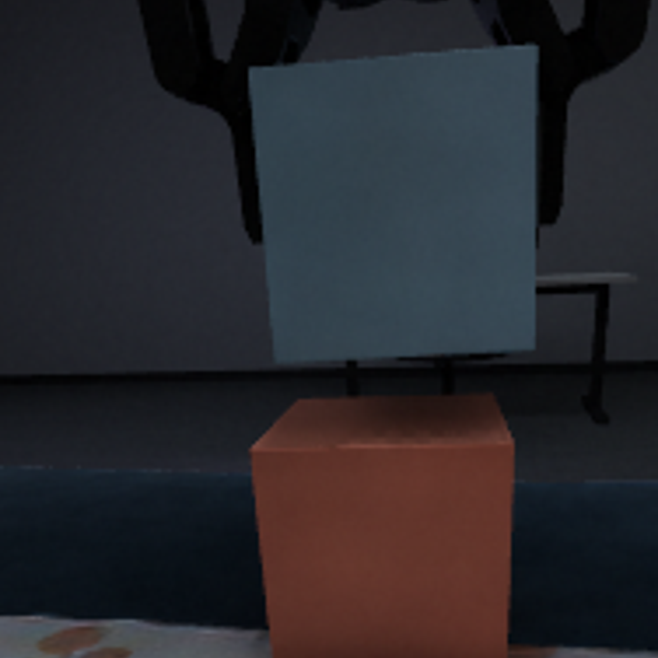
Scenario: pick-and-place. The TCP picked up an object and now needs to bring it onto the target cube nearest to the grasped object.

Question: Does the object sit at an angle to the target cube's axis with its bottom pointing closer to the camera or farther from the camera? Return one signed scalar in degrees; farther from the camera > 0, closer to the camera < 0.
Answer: -7
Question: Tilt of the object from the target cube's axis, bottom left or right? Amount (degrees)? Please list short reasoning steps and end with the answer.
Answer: Bottom at [406, 356]
50 mm back along its center line: [399, 182]
If it were straight, that would be at [401, 178]
The difference has a component of 1.5 px left
At about 3.43 px/mm, that's 1.5 / 3.43 = 0.4 mm
Its rear end leans asin(0.4 / 50) = 0° that way
Answer: 0°
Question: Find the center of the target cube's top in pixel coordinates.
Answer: [387, 416]
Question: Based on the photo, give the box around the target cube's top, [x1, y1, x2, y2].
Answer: [246, 392, 516, 449]
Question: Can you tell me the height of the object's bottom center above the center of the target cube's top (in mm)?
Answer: 16.2 mm
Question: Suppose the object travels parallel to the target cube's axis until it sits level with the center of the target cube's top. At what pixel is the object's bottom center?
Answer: [407, 408]
